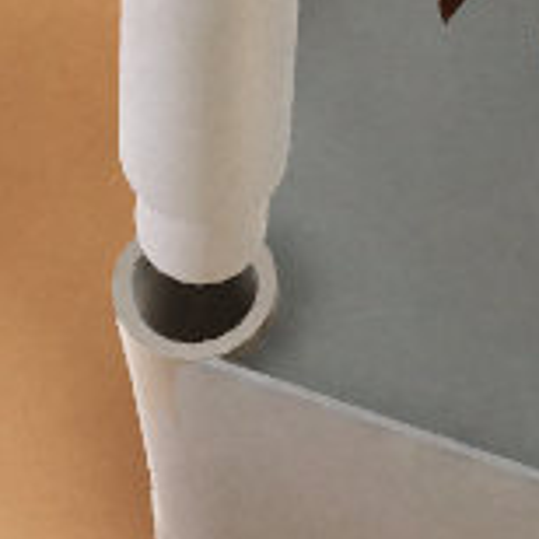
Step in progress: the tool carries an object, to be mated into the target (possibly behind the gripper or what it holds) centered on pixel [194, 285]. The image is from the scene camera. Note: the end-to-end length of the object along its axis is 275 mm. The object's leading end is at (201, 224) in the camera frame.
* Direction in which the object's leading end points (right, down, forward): [-0.05, 0.42, 0.91]
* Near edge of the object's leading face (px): (214, 283)

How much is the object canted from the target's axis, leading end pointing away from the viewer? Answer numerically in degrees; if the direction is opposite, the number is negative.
4

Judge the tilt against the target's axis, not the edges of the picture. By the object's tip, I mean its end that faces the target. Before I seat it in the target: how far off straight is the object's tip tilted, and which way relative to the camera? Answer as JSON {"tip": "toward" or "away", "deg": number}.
{"tip": "away", "deg": 4}
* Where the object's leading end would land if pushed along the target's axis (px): (230, 355)

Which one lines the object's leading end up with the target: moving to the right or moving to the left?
Left

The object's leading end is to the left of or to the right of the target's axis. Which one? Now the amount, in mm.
1.9 mm right

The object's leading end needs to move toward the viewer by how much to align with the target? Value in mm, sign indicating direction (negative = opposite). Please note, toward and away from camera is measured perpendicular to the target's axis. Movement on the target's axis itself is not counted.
-8.5

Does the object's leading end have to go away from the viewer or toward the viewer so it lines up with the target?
Away
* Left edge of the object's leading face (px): (137, 236)

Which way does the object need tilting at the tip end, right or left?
Right
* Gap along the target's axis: 29.3 mm
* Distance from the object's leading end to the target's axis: 8.7 mm
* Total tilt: 7 degrees
